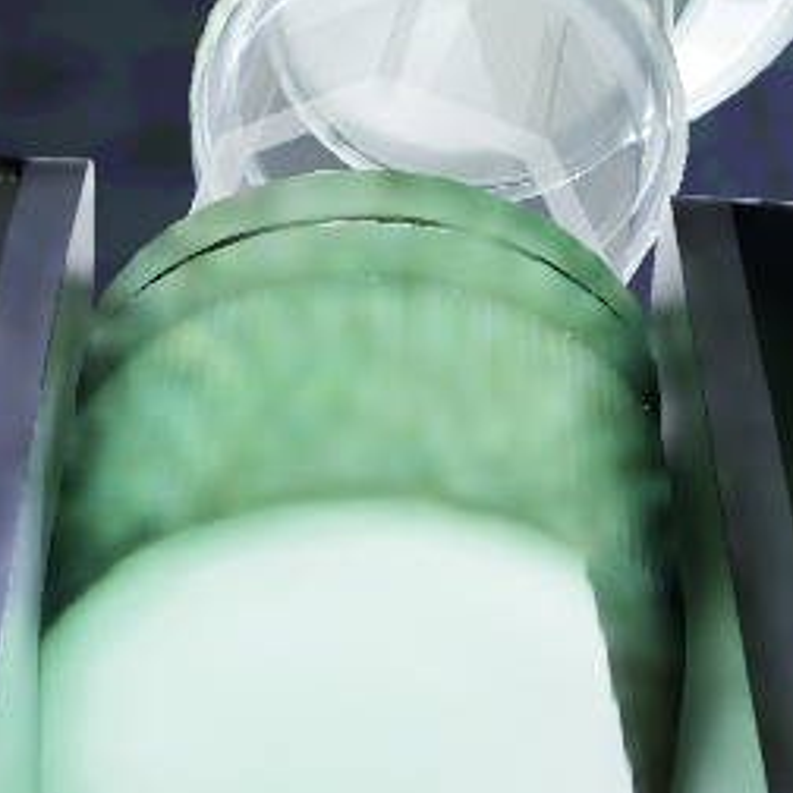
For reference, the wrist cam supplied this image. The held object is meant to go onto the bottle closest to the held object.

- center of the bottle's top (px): (390, 286)
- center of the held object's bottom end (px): (369, 413)
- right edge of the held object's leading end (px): (660, 466)
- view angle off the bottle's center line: 28.7°
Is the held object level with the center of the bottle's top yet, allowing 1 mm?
no
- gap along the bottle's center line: 10 mm
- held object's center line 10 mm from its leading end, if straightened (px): (333, 547)
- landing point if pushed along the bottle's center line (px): (400, 299)
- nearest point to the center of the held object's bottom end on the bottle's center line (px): (359, 400)
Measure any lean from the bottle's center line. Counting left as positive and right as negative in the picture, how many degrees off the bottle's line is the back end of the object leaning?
-8.6°
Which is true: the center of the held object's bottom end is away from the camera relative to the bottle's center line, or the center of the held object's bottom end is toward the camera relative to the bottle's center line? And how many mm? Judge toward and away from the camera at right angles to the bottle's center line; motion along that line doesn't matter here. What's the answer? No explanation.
0 mm
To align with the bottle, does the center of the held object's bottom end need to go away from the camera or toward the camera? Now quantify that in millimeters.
0 mm
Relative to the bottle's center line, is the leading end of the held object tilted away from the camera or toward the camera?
toward
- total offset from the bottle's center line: 1 mm
